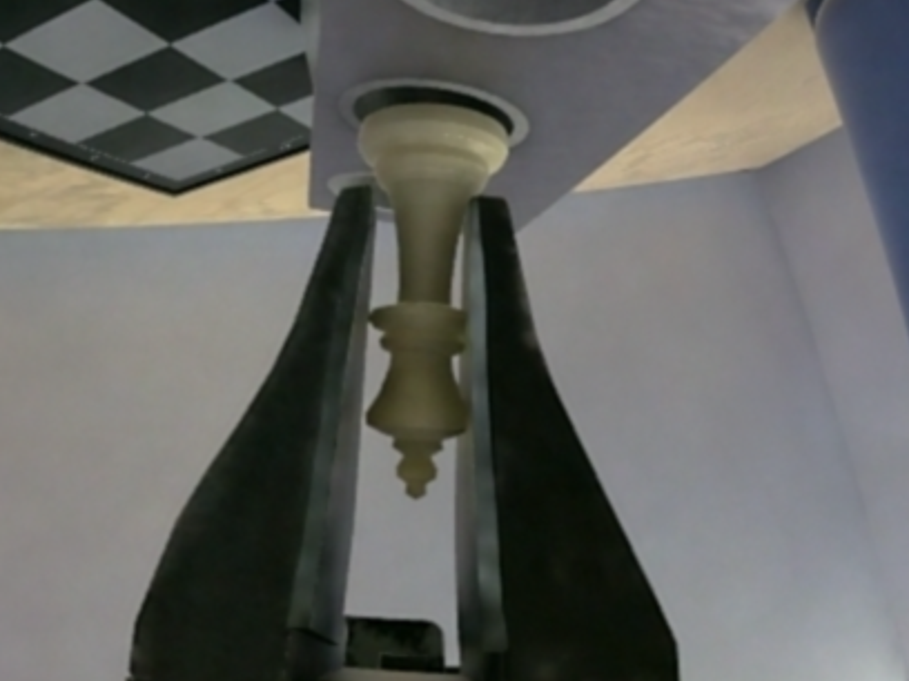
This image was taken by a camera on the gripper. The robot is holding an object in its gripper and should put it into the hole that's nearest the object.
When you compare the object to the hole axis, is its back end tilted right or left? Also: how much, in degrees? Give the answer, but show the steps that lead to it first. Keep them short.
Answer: Leading end at (433, 134)
50 mm back along its center line: (418, 426)
If it were straight, that would be at (397, 424)
The difference has a component of 21.3 px right
At about 6.43 px/mm, that's 21.3 / 6.43 = 3.3 mm
Its back end leans asin(3.3 / 50) = 4° that way, so its leading end points left
Answer: Right, 4°

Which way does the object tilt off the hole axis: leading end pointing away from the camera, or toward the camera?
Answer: Away

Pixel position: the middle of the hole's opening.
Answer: (433, 120)

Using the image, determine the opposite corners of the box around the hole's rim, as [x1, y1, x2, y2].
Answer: [352, 85, 514, 149]

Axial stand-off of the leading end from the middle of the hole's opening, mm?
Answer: 2.6 mm

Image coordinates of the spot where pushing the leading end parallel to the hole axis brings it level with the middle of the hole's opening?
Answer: (435, 120)
